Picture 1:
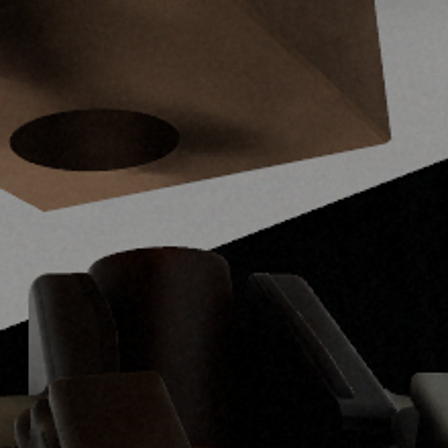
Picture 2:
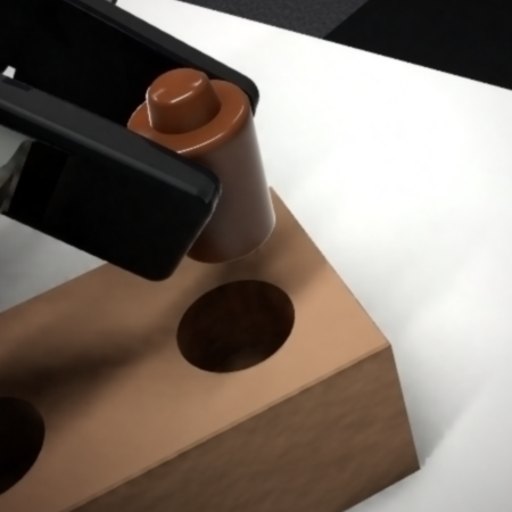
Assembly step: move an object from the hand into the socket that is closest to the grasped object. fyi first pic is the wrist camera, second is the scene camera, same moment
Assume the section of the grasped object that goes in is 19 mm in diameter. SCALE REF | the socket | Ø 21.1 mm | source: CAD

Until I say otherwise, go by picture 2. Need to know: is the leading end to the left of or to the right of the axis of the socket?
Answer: right

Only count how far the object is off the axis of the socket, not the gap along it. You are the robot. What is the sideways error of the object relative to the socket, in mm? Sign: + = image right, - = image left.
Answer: +4.2 mm

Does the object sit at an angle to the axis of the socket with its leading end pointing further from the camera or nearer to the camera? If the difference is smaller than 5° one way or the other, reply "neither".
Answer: neither

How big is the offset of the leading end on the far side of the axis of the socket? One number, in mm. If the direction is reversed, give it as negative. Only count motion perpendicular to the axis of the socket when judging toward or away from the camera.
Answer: +6.0
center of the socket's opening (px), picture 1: [94, 141]
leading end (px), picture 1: [157, 267]
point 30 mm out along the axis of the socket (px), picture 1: [102, 382]
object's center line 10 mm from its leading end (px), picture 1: [163, 349]
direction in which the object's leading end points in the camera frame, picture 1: [-0.01, -0.91, 0.41]
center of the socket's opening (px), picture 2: [235, 324]
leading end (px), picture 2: [226, 229]
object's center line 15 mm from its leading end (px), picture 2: [202, 160]
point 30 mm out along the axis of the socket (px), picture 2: [186, 196]
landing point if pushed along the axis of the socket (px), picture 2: [249, 293]
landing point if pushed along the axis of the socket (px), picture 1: [151, 145]

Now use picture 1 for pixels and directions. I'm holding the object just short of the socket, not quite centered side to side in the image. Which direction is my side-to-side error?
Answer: Rightward.

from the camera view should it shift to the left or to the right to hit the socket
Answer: to the left
